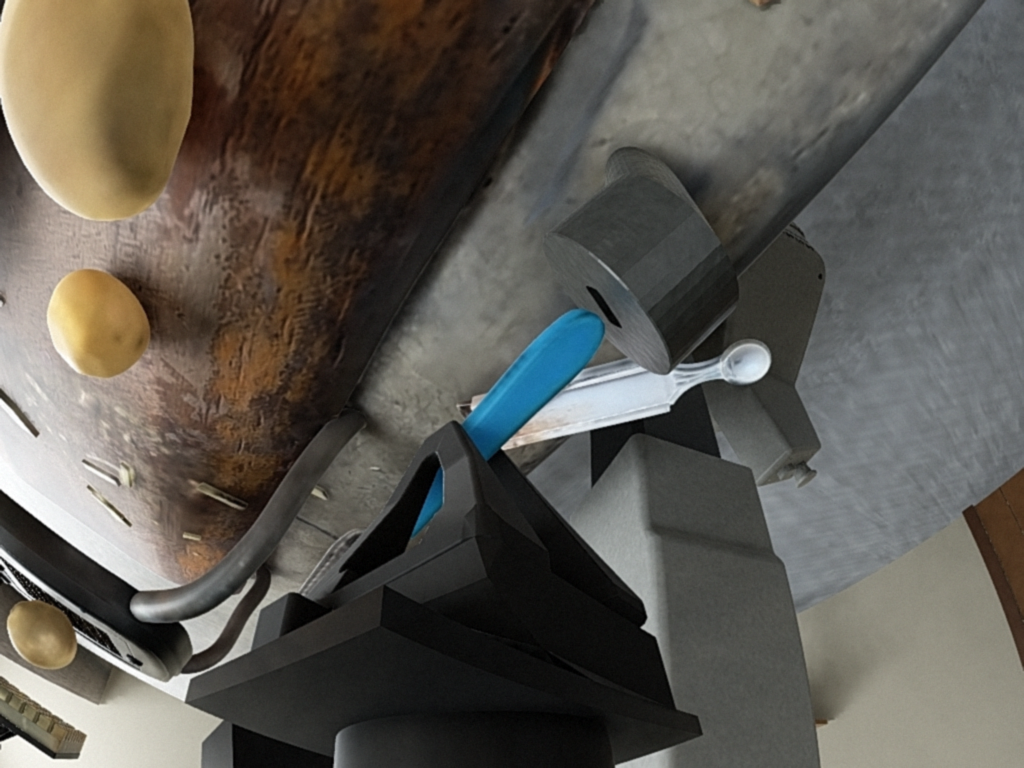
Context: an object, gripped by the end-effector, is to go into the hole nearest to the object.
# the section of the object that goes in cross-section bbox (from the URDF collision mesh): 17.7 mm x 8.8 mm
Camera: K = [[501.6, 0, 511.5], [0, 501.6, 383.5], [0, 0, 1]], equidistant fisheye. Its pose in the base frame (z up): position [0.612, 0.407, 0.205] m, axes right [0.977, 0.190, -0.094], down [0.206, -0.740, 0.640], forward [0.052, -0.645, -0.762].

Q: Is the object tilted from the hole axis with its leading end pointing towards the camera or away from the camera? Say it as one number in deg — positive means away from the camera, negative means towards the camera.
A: 0
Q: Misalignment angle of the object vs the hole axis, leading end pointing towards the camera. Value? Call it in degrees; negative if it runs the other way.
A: 0
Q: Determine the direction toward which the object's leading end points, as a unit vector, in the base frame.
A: [0.52, 0.66, -0.55]
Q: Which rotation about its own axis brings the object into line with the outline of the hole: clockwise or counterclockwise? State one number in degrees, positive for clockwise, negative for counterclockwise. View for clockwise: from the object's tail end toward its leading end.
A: 1
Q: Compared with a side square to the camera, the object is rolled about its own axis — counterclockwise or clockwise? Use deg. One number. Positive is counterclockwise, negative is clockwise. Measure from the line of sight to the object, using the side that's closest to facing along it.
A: -28
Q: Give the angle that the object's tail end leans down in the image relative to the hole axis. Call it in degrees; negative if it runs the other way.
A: 5
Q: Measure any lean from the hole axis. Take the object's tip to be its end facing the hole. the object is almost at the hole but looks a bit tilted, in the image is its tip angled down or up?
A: its tip is angled up.
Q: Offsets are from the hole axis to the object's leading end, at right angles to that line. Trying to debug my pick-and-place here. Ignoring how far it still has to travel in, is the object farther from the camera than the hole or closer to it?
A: Closer
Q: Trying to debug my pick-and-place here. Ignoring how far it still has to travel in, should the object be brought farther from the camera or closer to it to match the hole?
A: Farther
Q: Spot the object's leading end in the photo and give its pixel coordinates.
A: (596, 315)
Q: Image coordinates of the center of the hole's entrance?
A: (604, 307)
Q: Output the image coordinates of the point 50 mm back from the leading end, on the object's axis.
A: (493, 424)
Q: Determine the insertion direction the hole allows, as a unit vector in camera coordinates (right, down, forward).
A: [0.75, -0.67, 0.02]
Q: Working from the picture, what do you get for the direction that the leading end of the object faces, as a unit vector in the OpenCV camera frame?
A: [0.69, -0.73, 0.02]
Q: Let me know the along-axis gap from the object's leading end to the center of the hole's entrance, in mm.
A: 5.0 mm
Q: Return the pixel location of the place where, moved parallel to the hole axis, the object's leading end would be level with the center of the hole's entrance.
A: (606, 305)
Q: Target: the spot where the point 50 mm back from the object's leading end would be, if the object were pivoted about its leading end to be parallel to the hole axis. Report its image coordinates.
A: (484, 415)
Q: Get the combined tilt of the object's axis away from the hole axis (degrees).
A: 5°
